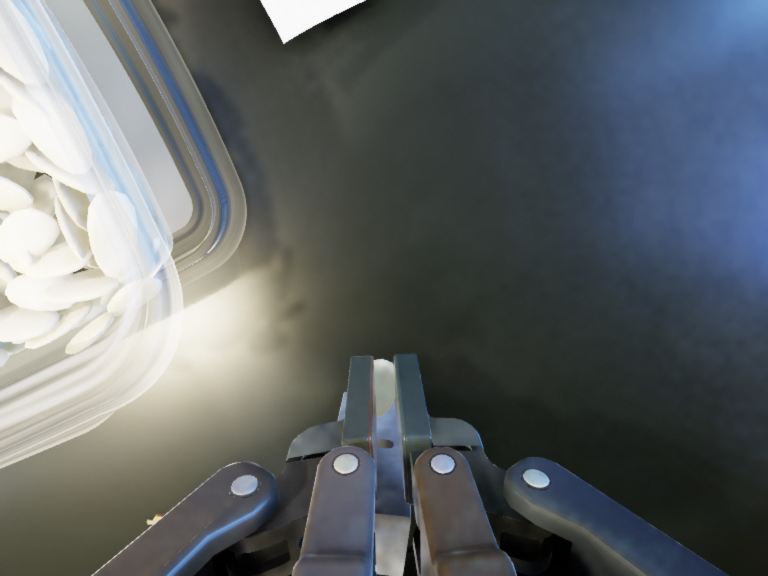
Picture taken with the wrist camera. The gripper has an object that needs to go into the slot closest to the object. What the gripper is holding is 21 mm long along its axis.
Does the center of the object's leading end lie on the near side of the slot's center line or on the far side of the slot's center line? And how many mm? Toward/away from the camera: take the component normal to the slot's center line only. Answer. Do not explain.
far side, 1 mm
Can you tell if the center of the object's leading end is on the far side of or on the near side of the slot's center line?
far side
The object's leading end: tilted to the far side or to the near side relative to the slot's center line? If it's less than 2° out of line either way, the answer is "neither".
far side
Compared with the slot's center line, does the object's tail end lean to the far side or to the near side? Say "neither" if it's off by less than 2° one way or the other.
near side
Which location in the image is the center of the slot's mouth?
[372, 442]
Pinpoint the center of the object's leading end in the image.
[375, 416]
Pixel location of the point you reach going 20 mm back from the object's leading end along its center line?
[382, 361]
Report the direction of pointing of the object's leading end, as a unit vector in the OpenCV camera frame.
[-0.10, 0.93, 0.36]
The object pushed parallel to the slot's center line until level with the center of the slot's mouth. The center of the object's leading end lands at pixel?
[372, 440]
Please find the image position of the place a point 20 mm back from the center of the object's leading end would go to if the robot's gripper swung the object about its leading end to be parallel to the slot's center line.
[382, 358]
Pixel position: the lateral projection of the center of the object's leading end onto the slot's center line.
[375, 418]
